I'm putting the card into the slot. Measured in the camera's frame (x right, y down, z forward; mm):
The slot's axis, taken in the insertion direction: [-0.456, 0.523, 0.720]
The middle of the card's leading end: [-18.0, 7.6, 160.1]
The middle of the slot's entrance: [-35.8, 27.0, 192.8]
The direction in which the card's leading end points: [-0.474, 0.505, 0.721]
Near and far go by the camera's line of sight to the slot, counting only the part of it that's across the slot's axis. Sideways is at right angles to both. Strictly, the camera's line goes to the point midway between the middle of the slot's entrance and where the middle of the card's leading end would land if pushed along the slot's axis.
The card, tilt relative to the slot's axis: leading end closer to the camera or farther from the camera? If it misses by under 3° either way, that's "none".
none

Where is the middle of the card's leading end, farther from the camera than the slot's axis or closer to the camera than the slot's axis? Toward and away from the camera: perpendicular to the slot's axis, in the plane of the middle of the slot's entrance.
Closer

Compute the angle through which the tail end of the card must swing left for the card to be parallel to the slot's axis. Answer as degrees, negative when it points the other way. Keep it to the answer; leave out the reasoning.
+1
